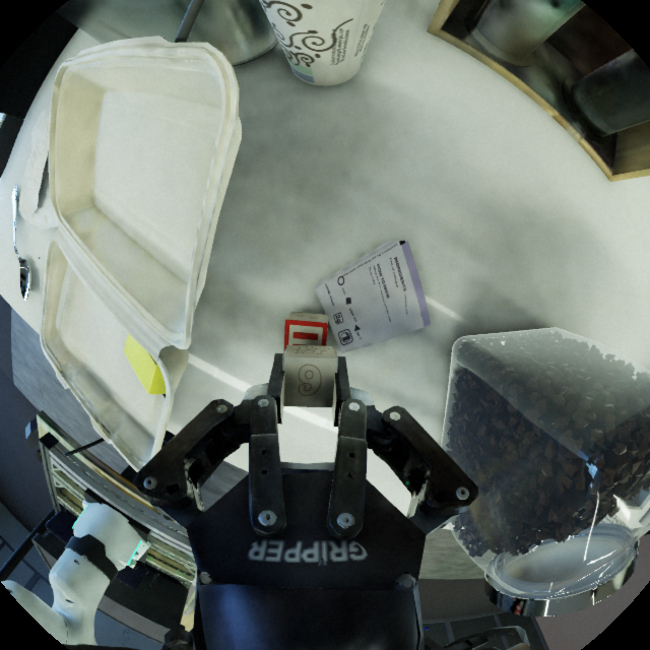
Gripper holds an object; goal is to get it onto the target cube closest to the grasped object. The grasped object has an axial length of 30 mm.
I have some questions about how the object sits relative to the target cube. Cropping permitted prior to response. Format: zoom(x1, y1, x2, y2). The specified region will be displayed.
zoom(250, 290, 390, 430)
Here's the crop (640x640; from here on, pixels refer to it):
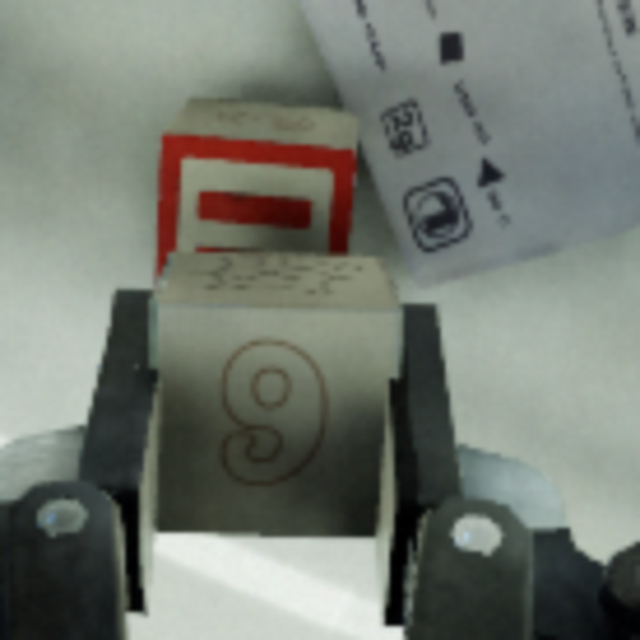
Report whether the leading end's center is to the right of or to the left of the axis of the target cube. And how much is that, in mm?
6.9 mm right
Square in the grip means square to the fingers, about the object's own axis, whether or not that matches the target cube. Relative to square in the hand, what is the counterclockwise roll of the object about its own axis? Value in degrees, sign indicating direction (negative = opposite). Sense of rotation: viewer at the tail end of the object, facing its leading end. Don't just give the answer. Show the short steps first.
Across its leading end, its midline runs from [168, 352] to [379, 358]
Square in the fingers, that would run from [168, 350] to [379, 359]
So it's rolled about 1° counterclockwise
Final answer: 1
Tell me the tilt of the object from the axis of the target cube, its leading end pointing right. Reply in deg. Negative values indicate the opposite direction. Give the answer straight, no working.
-2
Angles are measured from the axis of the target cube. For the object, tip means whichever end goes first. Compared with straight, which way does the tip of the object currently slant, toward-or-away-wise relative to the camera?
Away from the camera
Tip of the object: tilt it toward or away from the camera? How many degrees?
Toward, 6°
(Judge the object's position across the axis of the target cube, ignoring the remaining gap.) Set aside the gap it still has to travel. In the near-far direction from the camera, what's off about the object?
It's too far from the camera.
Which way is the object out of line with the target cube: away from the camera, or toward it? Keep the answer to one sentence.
It is out of line away from the camera.
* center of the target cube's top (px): [252, 238]
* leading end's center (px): [273, 355]
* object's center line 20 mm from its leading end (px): [273, 399]
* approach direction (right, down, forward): [0.02, -0.23, 0.97]
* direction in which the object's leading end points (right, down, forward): [-0.05, -0.13, 0.99]
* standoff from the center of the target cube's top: 14.0 mm
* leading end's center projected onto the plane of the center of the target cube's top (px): [280, 321]
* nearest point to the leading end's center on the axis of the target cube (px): [243, 267]
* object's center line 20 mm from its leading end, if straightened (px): [263, 413]
